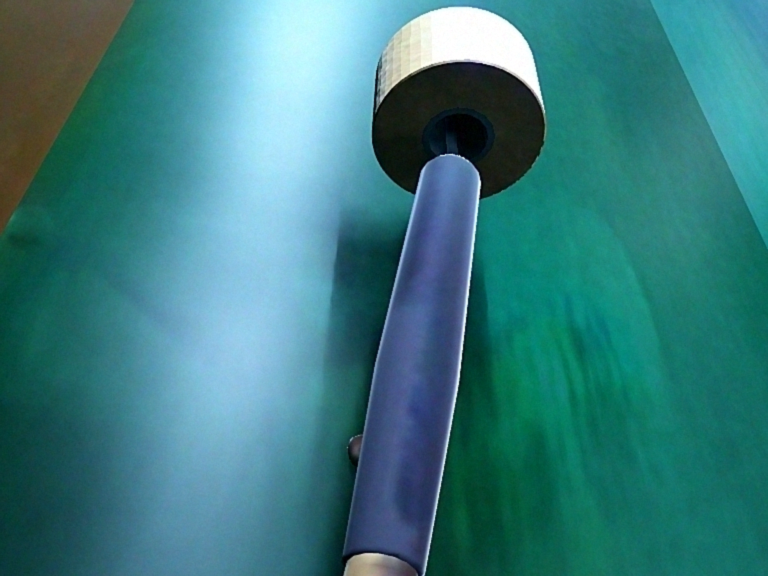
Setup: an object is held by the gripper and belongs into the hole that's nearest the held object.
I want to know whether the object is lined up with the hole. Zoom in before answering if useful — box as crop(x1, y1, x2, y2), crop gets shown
crop(300, 20, 610, 330)
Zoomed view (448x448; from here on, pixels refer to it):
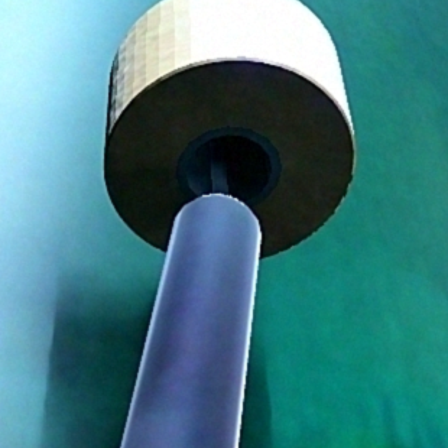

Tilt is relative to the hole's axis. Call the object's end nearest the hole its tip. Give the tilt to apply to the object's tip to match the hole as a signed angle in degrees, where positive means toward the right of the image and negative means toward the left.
-7°

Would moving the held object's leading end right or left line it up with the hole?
right

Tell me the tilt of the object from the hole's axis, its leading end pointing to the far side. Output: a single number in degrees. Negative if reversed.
9

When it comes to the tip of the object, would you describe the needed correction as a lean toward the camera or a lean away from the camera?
Toward
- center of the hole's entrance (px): (228, 171)
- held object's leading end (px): (217, 225)
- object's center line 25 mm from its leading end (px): (207, 283)
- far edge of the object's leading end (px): (219, 258)
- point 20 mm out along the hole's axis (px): (231, 221)
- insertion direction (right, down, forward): [0.03, -0.75, 0.66]
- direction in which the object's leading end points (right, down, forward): [0.16, -0.65, 0.75]
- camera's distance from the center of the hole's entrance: 26.2 cm

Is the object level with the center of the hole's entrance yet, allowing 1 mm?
no
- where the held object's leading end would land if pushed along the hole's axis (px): (214, 171)
